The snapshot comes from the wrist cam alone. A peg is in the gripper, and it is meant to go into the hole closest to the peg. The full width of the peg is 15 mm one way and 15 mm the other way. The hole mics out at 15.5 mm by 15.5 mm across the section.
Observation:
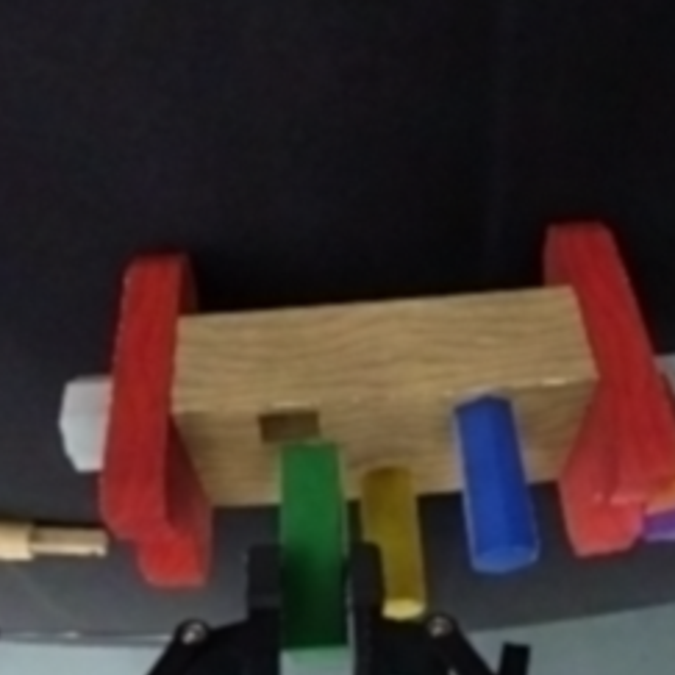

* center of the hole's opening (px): (290, 428)
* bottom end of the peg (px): (312, 455)
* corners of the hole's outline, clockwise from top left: (256, 415), (318, 411), (322, 441), (264, 444)
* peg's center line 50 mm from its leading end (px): (318, 640)
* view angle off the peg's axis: 63 degrees
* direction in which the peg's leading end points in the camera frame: [-0.01, -0.76, 0.65]
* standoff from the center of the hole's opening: 4.3 mm
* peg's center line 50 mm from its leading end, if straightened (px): (318, 640)
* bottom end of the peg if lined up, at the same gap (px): (290, 443)
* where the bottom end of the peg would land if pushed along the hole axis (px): (311, 440)
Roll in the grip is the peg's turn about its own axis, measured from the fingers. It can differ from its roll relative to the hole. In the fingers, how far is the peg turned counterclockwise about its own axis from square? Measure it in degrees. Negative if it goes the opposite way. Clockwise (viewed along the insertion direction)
9
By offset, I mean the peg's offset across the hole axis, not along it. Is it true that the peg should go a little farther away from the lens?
No
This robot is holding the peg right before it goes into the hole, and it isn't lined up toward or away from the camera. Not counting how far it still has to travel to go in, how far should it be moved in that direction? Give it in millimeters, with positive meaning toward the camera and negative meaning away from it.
+6.7 mm
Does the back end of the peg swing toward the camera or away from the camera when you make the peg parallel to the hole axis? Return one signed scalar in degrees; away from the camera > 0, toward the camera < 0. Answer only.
-1
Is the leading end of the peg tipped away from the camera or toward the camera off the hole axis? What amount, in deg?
toward, 1 degree
